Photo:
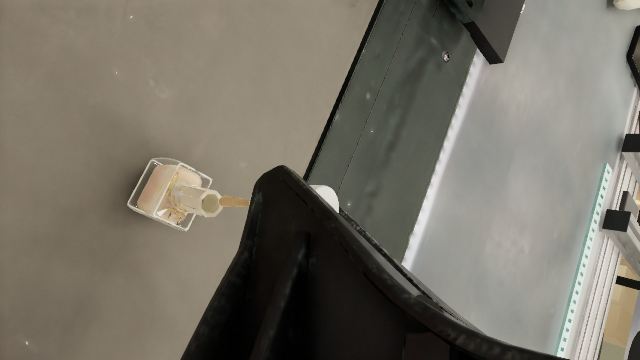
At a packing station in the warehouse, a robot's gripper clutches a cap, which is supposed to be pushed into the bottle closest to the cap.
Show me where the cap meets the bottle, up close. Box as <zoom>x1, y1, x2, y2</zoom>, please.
<zoom>180, 160, 280, 260</zoom>
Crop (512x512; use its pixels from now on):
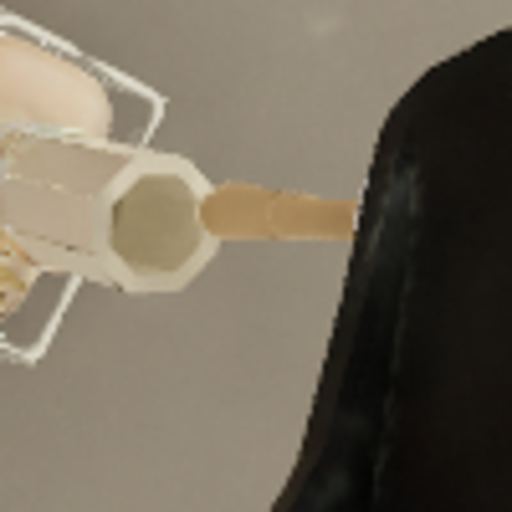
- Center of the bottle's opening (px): (157, 224)
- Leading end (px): (205, 208)
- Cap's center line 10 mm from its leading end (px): (285, 215)
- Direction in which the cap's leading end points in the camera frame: [-0.75, -0.02, 0.66]
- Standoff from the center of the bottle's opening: 2 mm
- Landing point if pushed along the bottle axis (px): (192, 205)
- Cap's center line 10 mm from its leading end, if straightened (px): (267, 224)

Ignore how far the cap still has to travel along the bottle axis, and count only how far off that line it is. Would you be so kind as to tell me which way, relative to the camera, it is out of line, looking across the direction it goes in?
Away from the camera

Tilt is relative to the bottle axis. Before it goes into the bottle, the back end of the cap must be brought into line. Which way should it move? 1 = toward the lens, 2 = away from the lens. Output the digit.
1

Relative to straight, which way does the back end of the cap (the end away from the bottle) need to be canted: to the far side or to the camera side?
Camera side

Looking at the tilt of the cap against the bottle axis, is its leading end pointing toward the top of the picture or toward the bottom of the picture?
Down

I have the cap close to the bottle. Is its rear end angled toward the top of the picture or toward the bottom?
Top
